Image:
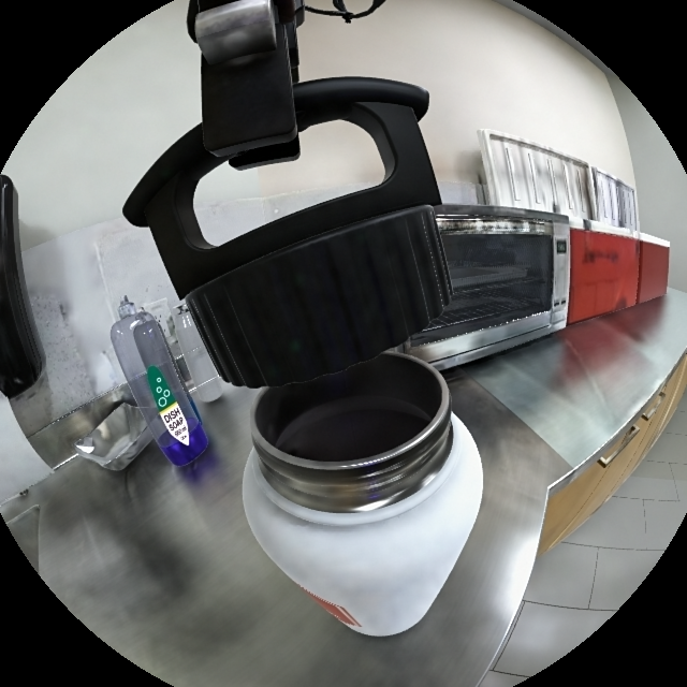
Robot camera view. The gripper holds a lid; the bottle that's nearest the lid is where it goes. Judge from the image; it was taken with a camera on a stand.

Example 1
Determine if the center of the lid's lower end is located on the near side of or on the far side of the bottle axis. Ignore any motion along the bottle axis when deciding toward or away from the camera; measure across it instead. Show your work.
Bottom at [329, 315], bottle at [345, 390]
Gap along the axis ≈ 21.6 mm
Pushed straight on, it lands at [341, 381]
Its miss has a component of 10.0 px to the far side
Scale that way ≈ 1.66 px/mm
Offset = 10.0 / 1.66 = 6.0 mm
Answer: Far side
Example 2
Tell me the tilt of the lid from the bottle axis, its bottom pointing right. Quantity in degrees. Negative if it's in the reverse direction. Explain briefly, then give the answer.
Bottom at [329, 315]
30 mm back along its center line: [292, 213]
If it were straight, that would be at [311, 209]
The difference has a component of 19.9 px left
At about 3.8 px/mm, that's 19.9 / 3.8 = 5.2 mm
Its back end leans asin(5.2 / 30) = 10° that way, so its bottom points right
Answer: +10
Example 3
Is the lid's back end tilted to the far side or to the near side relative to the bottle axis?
Near side
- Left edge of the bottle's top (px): [249, 405]
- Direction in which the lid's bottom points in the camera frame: [0.32, 0.86, 0.39]
